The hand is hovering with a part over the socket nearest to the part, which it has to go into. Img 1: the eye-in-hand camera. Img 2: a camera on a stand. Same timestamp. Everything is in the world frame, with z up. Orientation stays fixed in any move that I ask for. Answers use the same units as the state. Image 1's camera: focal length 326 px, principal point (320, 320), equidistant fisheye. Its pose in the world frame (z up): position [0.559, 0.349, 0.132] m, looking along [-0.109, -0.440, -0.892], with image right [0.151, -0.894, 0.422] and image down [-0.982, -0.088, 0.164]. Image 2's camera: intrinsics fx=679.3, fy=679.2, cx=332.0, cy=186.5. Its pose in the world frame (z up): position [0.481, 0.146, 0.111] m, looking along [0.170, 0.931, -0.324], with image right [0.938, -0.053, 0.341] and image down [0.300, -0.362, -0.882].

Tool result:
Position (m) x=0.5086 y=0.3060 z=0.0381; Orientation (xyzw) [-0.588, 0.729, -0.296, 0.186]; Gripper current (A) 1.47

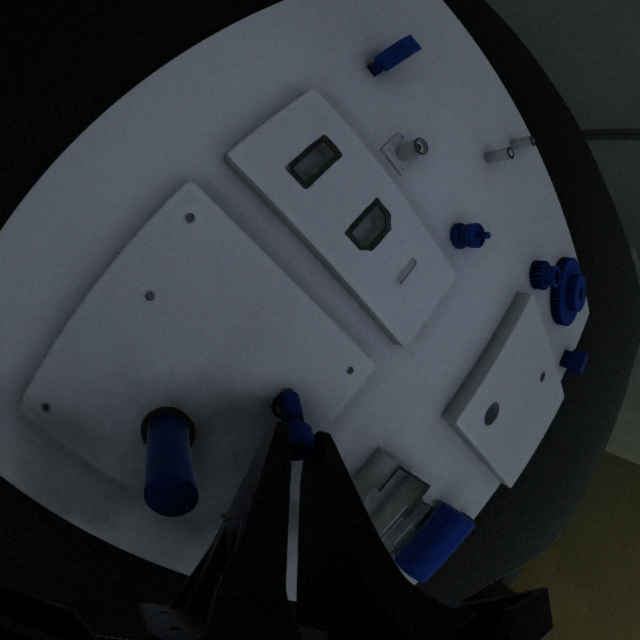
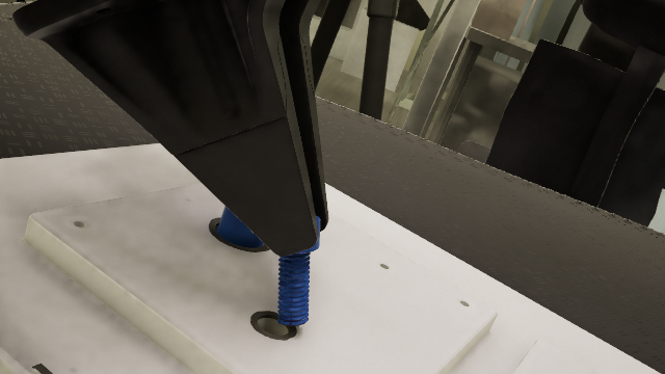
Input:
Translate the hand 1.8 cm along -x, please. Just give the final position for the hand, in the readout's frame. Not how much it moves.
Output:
x=0.4906 y=0.3060 z=0.0381
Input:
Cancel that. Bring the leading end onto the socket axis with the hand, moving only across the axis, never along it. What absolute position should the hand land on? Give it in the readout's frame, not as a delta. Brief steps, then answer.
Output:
Now at x=0.5086 y=0.3060 z=0.0381
Move by x=-0.0045 y=-0.0002 z=0.0000
x: 0.5086 - 0.0045 = 0.5041
y: 0.3060 - 0.0002 = 0.3058
z: 0.0381 + 0.0000 = 0.0381
Answer: x=0.5041 y=0.3058 z=0.0381
